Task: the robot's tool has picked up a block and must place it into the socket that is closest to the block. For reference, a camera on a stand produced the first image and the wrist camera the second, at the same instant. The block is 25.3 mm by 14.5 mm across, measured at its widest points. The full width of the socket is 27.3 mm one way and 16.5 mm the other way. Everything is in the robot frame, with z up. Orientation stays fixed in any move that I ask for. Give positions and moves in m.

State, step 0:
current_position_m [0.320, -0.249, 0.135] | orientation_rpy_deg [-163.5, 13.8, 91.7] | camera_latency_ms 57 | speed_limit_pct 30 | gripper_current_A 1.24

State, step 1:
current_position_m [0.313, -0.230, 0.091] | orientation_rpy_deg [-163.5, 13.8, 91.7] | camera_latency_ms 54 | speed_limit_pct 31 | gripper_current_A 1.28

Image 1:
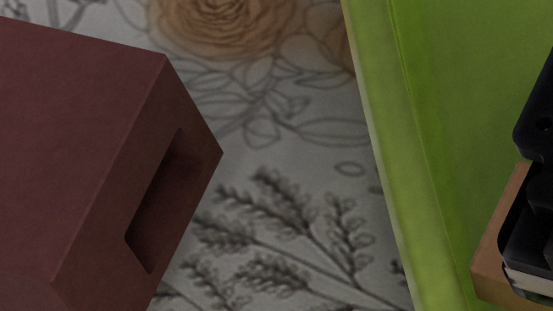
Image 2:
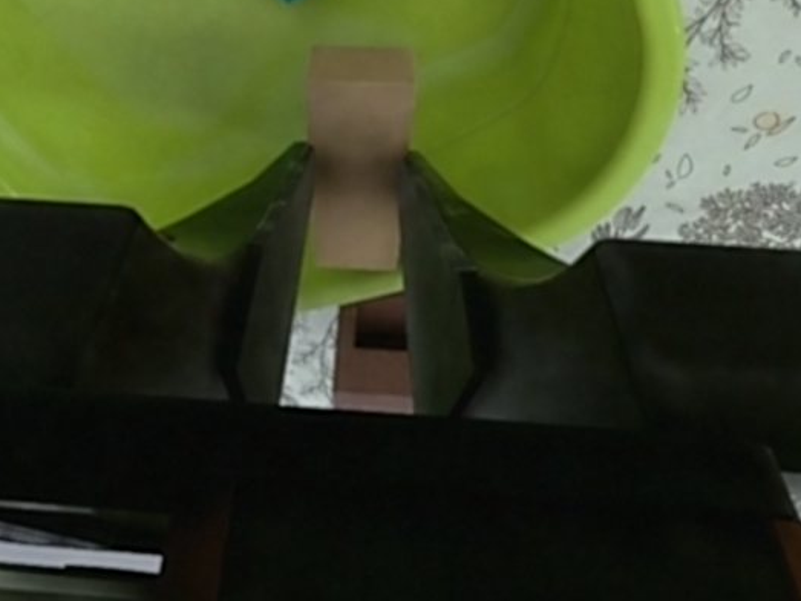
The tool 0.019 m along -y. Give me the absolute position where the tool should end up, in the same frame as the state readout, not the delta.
[0.313, -0.249, 0.091]
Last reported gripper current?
1.28 A
